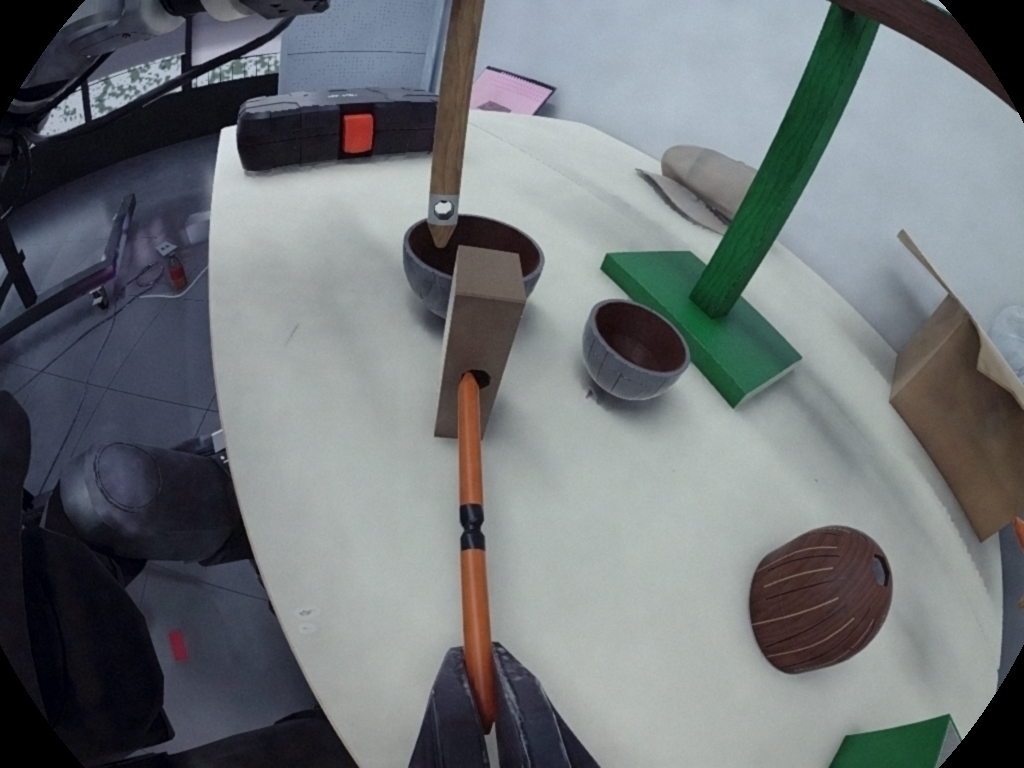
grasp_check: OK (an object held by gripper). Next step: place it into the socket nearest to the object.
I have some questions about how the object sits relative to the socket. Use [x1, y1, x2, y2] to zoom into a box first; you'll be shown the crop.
[410, 320, 560, 470]
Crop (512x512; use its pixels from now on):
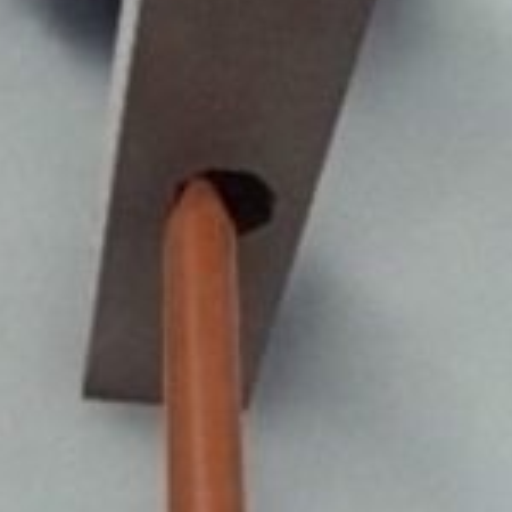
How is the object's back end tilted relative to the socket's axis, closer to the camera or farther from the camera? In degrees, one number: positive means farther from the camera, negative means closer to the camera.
1
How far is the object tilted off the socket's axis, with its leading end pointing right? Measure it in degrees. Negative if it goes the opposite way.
0
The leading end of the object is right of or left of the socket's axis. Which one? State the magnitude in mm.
left, 2.6 mm
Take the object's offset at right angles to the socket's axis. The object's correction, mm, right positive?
2.6 mm
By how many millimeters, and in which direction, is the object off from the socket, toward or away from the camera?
5.6 mm toward the camera
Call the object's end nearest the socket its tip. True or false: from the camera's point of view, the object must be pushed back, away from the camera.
True
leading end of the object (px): x=199, y=186
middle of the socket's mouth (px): x=224, y=204
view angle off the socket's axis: 49°
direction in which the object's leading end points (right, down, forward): [-0.08, -0.77, 0.63]
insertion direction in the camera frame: [-0.07, -0.76, 0.65]
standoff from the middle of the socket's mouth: 2.6 mm
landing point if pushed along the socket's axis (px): x=199, y=168
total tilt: 1°
